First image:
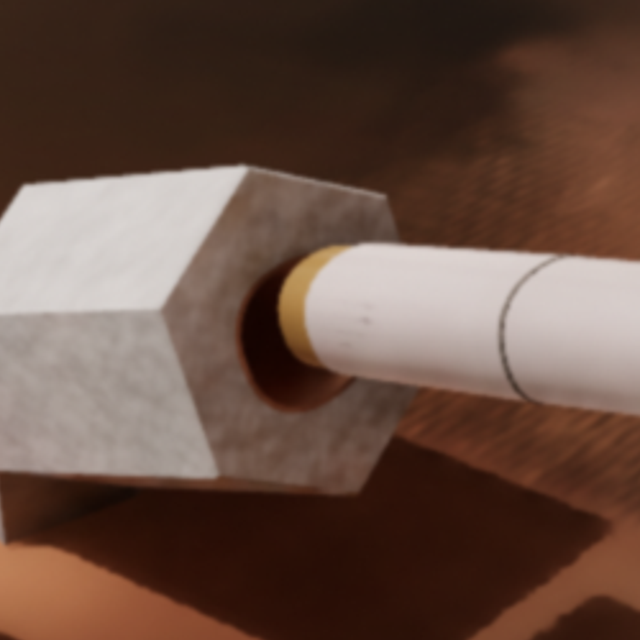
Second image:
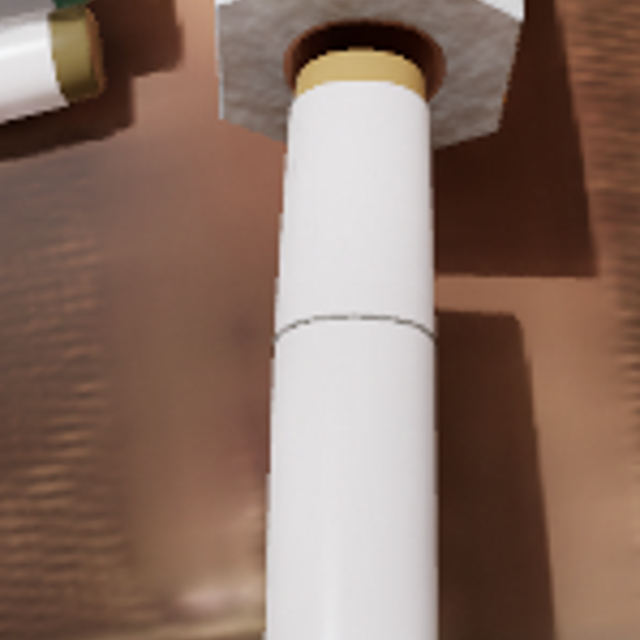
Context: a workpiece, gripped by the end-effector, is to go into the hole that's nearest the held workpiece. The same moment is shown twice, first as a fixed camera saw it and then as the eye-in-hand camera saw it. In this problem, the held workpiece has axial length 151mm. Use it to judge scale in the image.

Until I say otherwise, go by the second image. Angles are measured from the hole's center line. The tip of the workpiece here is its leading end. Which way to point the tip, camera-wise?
Away from the camera.
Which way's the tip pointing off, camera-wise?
Toward the camera.
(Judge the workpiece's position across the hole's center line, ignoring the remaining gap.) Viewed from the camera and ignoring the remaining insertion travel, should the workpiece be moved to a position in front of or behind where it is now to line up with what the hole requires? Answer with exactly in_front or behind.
behind
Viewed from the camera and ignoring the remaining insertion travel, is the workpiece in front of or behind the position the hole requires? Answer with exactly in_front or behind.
in_front
